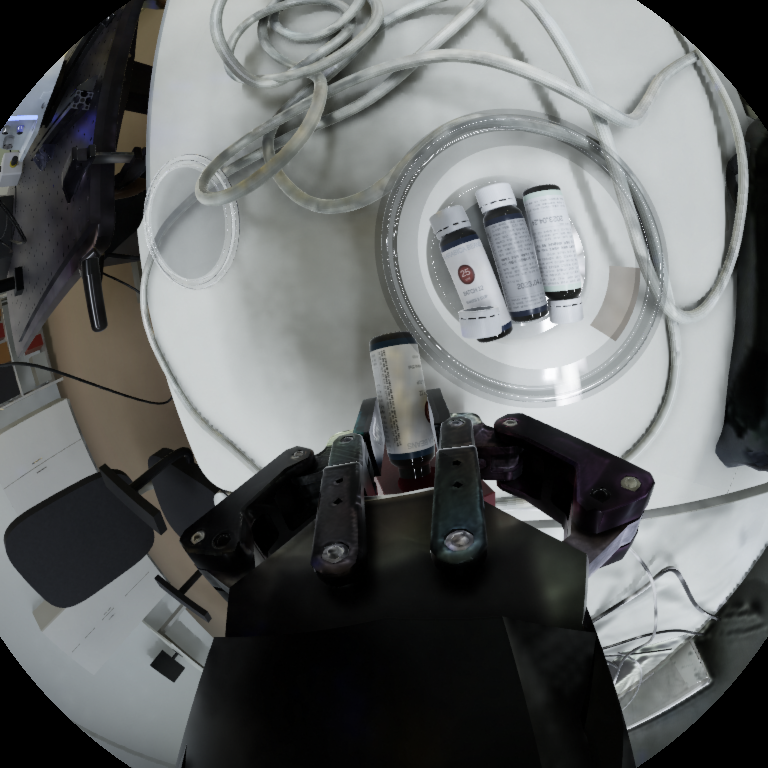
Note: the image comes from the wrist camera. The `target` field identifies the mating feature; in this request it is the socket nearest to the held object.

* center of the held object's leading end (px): (415, 473)
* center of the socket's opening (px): (421, 479)
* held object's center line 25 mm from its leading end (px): (407, 425)
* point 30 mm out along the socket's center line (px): (412, 428)
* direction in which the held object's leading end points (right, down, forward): [0.17, 0.98, -0.03]
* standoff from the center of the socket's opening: 4.7 mm
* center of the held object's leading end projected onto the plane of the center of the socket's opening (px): (416, 481)

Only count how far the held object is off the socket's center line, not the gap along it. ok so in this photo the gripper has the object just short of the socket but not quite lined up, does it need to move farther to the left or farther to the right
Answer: farther to the right

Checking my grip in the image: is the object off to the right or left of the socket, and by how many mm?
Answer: Left, 2.6 mm

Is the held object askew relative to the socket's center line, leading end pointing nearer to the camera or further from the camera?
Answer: nearer

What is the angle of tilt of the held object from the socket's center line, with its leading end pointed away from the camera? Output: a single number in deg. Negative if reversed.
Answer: -20
